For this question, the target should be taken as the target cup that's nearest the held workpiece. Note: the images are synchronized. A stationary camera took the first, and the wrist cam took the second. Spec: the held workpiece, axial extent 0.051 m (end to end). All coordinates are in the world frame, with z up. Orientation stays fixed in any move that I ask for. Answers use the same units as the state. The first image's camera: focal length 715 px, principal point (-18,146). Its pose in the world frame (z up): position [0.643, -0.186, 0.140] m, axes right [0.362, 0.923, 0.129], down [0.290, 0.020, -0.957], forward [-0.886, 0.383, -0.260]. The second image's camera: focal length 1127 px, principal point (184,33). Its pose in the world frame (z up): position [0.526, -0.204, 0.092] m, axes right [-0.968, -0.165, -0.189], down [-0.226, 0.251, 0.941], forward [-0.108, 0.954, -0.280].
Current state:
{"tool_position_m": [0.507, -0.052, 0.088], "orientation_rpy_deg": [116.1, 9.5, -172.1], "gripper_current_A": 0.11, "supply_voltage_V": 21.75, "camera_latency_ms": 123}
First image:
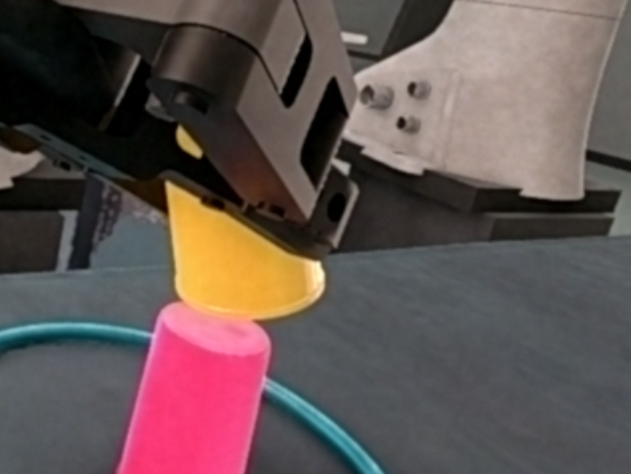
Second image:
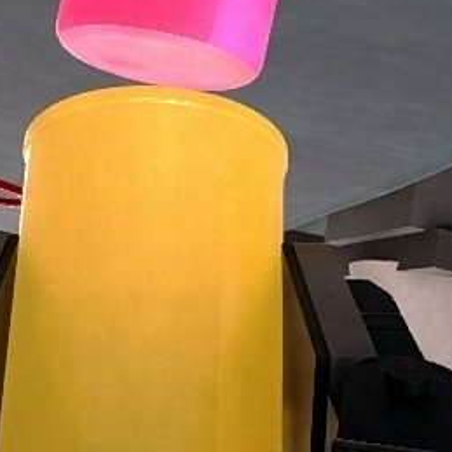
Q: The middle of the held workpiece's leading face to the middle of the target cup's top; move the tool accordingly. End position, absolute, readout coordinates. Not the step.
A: [0.511, -0.063, 0.078]
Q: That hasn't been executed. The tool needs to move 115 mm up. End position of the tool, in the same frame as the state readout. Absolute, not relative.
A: [0.507, -0.052, 0.203]
